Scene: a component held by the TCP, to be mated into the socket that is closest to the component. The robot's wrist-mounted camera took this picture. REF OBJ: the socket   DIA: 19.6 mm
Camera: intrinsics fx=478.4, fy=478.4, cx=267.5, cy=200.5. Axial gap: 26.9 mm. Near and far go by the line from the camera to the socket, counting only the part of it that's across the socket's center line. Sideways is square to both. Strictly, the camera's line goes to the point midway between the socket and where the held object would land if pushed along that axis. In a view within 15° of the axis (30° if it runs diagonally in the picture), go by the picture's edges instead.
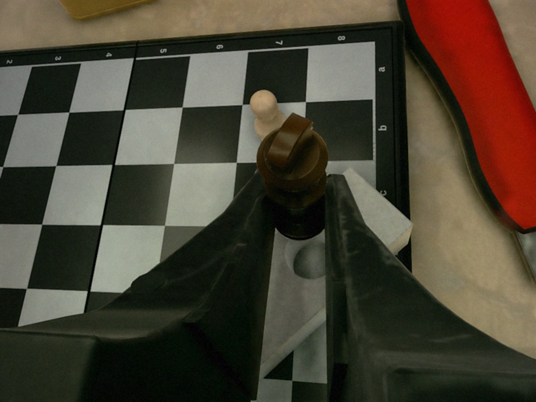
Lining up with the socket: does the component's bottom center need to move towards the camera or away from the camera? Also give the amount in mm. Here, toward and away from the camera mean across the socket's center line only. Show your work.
Bottom at (300, 216), socket at (311, 252)
Gap along the axis ≈ 26.9 mm
Pushed straight in, it lands at (309, 239)
Its miss has a component of 13.0 px away from the camera
Scale that way ≈ 2.62 px/mm
Offset = 13.0 / 2.62 = 5.0 mm
=> 5.0 mm towards
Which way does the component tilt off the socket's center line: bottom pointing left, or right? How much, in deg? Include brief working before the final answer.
Bottom at (300, 216)
50 mm back along its center line: (290, 144)
If it were straight, that would be at (271, 146)
The difference has a component of 17.7 px right
At about 4.48 px/mm, that's 17.7 / 4.48 = 4.0 mm
Its upper end leans asin(4.0 / 50) = 5° that way, so its bottom points left
=> 5° left
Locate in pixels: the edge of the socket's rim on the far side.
(301, 229)
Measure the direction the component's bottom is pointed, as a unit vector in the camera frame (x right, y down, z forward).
[0.11, 0.35, 0.93]
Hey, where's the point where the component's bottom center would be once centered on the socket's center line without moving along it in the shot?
(302, 231)
